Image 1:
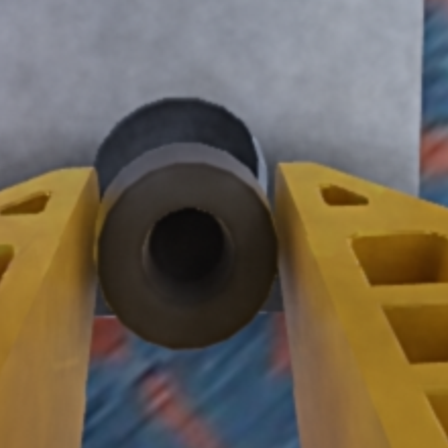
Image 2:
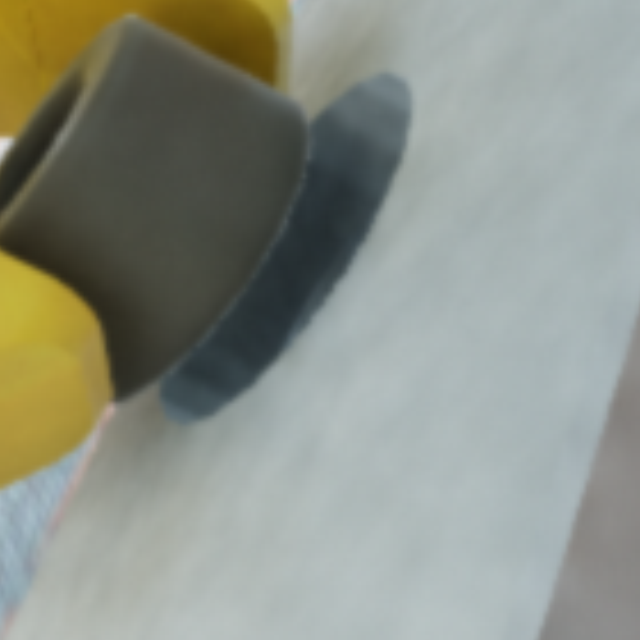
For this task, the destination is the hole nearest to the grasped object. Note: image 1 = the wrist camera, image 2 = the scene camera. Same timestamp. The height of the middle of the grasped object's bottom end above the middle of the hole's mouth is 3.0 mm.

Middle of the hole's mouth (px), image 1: [179, 185]
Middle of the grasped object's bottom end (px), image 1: [184, 231]
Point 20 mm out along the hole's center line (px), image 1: [188, 230]
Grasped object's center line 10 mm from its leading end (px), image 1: [187, 249]
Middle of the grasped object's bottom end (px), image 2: [191, 260]
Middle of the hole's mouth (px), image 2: [272, 249]
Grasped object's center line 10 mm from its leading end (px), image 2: [75, 183]
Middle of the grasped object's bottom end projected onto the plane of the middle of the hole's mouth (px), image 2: [227, 281]
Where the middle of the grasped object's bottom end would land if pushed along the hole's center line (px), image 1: [183, 224]

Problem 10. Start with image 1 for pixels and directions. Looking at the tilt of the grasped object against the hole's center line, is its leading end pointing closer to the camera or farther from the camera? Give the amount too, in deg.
Farther, 5 deg

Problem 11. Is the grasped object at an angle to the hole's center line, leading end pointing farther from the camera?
Yes

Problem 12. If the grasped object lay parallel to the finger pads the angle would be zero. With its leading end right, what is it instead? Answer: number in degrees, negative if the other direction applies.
-3

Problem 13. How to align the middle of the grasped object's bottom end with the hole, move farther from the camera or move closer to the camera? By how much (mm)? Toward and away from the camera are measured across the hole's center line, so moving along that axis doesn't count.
Closer, 6 mm

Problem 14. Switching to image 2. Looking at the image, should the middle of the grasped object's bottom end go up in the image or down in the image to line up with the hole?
Up

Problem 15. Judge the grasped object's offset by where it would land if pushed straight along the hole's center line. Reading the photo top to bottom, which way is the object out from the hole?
Toward the bottom
